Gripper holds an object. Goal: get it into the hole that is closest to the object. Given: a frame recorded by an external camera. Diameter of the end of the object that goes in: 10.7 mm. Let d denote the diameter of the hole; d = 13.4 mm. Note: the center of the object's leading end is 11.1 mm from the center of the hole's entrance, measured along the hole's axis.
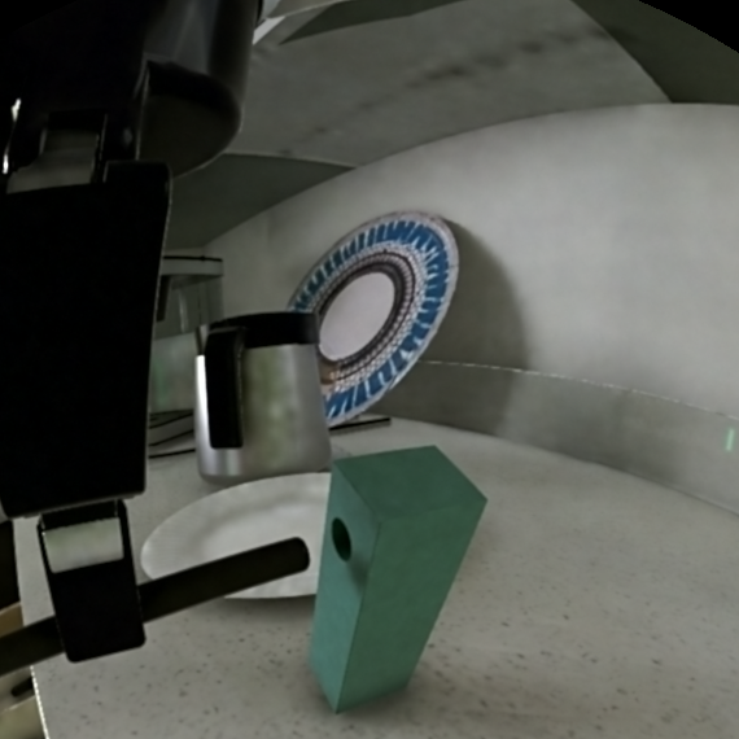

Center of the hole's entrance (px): (341, 539)
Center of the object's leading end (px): (305, 552)
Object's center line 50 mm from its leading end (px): (136, 604)
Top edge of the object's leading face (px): (300, 535)
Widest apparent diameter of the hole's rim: 45 px
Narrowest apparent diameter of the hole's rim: 18 px
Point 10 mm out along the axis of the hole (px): (309, 547)
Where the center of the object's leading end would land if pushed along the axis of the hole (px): (339, 543)
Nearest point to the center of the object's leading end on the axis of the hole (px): (306, 548)
